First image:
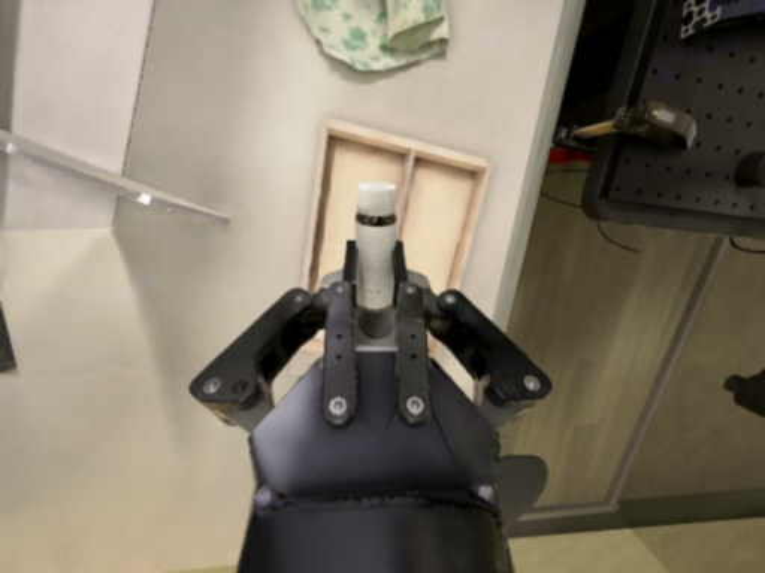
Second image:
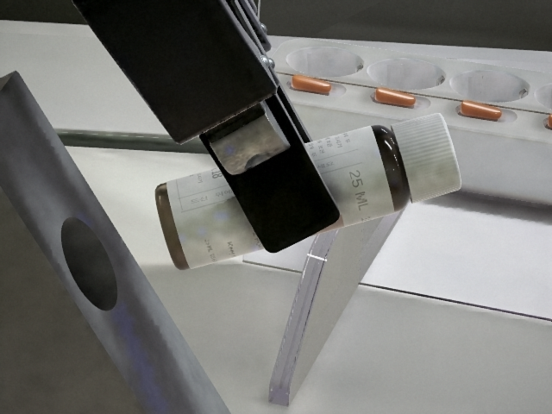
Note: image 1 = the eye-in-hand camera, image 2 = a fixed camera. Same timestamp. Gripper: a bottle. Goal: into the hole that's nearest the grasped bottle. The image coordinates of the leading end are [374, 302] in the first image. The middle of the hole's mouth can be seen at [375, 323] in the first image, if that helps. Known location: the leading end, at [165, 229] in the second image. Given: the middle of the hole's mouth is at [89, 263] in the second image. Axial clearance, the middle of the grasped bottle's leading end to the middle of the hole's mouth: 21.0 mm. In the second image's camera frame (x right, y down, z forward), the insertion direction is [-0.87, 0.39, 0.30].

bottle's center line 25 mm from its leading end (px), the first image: [375, 271]
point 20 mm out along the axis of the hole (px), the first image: [382, 307]
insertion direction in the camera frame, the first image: [-0.24, 0.67, 0.70]
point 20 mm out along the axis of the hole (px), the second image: [154, 234]
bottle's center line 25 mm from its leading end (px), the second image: [256, 203]
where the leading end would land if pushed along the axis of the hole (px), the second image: [98, 259]
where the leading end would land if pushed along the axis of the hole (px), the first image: [368, 320]
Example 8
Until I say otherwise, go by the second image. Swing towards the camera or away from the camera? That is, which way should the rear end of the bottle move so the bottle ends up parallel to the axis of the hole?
towards
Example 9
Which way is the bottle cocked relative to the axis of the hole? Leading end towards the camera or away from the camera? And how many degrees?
towards, 15.9°
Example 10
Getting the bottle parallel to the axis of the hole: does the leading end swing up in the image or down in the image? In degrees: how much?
down, 9.1°
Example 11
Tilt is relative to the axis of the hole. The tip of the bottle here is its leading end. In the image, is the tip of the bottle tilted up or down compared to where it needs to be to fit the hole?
up
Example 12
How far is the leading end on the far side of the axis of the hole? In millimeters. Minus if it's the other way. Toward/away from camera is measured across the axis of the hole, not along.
6.2
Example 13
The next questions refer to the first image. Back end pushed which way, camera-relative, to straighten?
Toward the camera.
